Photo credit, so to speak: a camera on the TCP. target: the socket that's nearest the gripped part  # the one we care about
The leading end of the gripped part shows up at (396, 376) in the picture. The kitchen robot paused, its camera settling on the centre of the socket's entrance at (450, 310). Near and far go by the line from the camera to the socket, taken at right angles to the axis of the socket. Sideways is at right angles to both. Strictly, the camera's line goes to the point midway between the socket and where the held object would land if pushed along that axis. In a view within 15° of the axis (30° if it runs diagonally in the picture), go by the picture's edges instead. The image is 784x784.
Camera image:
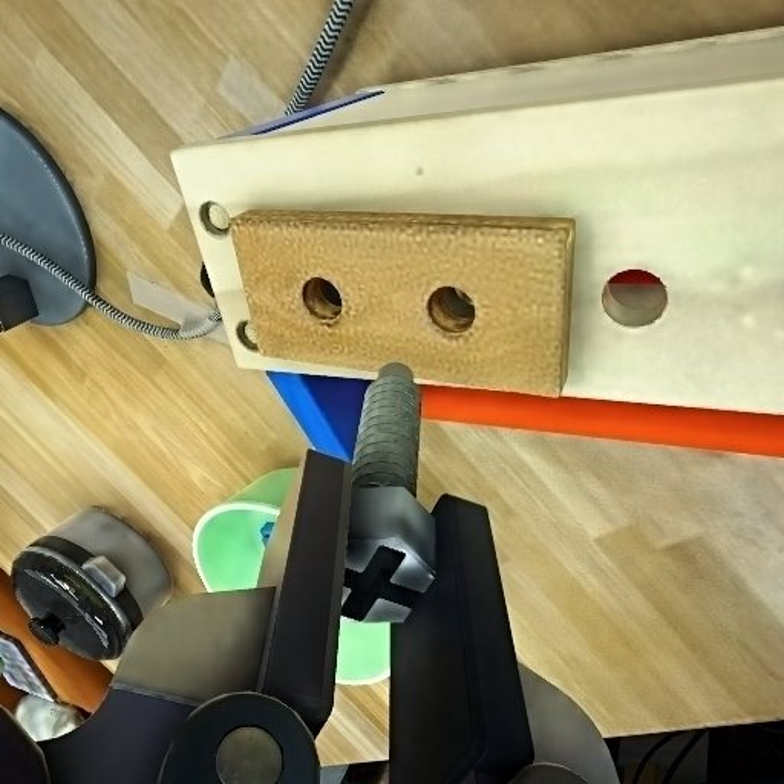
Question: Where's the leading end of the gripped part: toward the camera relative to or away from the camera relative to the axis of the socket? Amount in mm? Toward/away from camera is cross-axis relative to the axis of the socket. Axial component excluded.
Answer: Toward, 0.5 mm
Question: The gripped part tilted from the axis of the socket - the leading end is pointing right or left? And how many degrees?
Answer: Left, 18°
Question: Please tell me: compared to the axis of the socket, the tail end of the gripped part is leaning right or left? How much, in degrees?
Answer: Right, 18°
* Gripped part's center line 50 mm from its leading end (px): (371, 578)
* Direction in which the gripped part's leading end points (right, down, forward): [0.07, -0.57, 0.82]
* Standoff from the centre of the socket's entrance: 33.0 mm
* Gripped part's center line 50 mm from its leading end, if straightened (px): (250, 548)
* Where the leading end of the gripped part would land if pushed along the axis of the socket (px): (452, 309)
